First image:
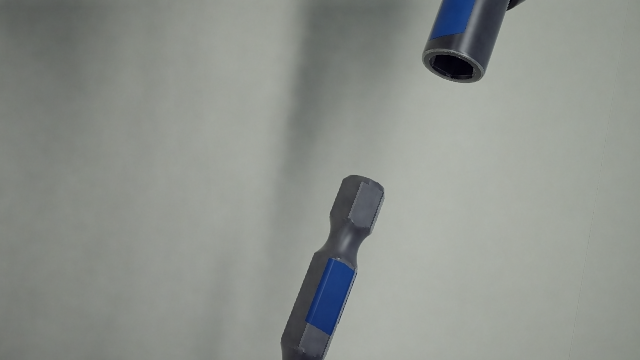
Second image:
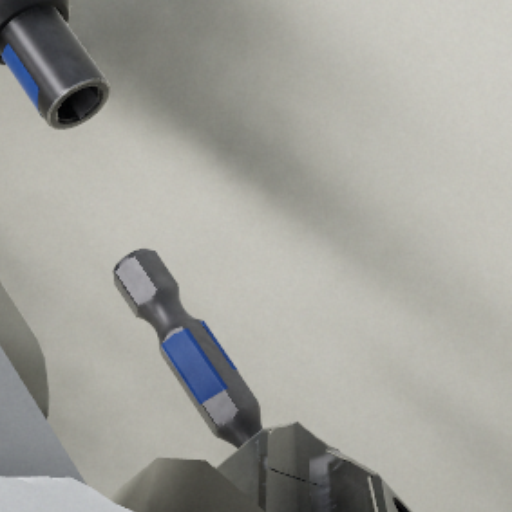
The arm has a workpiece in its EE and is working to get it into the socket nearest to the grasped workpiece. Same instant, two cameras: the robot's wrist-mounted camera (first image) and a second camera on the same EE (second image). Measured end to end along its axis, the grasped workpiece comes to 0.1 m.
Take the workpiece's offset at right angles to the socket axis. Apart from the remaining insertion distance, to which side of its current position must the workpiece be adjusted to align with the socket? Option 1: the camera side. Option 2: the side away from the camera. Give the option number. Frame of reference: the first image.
2
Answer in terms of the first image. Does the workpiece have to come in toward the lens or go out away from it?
out
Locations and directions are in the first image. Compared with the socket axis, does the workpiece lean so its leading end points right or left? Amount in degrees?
1° right
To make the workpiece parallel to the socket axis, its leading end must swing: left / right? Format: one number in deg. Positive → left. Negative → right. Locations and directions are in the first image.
1
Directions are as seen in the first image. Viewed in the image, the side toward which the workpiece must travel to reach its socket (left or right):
Right
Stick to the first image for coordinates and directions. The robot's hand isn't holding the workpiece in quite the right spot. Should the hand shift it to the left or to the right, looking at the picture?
It should shift it to the right.
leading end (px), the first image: (366, 181)
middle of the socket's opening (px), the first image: (452, 67)
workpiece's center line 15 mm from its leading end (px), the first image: (330, 277)
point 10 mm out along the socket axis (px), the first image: (432, 123)
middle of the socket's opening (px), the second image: (79, 105)
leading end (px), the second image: (130, 261)
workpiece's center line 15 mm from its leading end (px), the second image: (191, 351)
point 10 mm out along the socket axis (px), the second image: (116, 158)
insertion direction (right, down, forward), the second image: [-0.53, -0.72, 0.45]
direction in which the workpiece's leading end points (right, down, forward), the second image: [-0.53, -0.73, 0.43]
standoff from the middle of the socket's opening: 23 mm
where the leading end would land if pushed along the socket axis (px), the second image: (46, 136)
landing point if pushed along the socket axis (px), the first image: (415, 48)
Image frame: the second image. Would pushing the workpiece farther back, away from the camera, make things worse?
Yes
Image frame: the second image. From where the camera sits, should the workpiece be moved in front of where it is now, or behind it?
in front
